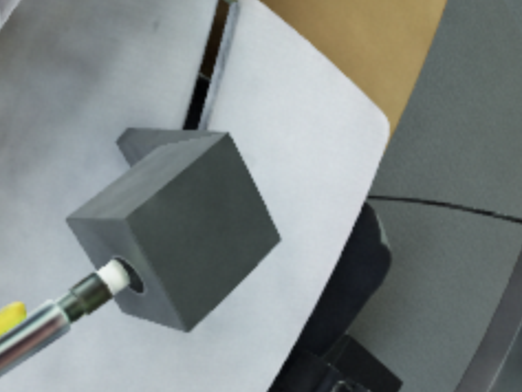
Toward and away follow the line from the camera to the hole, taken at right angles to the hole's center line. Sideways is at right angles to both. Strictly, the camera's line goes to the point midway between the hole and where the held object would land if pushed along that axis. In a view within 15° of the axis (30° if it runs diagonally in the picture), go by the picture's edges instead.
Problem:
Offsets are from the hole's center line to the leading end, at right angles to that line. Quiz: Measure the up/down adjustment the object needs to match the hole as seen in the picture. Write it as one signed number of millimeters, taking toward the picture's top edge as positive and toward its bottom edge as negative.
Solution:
-1.7 mm
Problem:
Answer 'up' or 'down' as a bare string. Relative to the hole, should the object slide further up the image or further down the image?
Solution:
down
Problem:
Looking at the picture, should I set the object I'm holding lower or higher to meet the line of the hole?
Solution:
lower
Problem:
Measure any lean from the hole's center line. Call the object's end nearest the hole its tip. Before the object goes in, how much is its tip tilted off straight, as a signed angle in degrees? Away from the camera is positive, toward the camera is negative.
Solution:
-6°
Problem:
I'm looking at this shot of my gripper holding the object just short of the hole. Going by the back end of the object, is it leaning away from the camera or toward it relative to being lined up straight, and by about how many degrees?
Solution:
Away from the camera, 6°
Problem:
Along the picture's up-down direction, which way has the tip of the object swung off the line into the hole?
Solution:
Downward
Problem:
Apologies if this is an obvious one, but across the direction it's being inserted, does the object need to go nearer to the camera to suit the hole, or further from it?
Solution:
further
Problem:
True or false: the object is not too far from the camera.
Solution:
True
